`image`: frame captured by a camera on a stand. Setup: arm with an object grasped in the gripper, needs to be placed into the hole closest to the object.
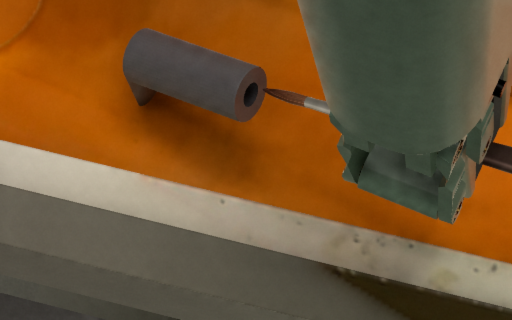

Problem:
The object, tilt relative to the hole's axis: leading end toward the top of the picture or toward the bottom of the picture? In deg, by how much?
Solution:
down, 3.0°
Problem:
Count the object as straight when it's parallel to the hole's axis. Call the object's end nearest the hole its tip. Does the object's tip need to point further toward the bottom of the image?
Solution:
No
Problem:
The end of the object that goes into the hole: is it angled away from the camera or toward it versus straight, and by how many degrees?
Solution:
Away from the camera, 4.7°
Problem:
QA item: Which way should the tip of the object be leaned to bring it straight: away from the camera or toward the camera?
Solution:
The tip should be leaned 4.7° toward the camera.
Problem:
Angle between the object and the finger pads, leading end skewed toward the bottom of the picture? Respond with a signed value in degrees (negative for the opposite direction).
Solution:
-1.0
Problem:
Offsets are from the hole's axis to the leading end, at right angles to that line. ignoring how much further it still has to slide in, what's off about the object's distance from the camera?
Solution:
it's too far
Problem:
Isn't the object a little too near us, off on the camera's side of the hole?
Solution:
No
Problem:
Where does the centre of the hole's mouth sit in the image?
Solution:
[250, 94]
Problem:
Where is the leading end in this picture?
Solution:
[263, 89]
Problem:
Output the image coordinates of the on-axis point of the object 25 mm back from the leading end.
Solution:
[322, 106]
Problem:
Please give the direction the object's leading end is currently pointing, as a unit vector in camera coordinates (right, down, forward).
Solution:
[-0.80, -0.26, 0.54]
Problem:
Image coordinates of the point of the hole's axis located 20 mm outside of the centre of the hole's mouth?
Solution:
[299, 112]
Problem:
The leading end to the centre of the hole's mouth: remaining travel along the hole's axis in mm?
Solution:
2 mm
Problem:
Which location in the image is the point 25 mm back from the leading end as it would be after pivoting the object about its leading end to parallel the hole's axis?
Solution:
[324, 111]
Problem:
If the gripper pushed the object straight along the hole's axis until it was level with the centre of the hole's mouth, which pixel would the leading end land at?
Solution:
[259, 88]
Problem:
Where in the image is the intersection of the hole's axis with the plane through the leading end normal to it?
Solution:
[255, 96]
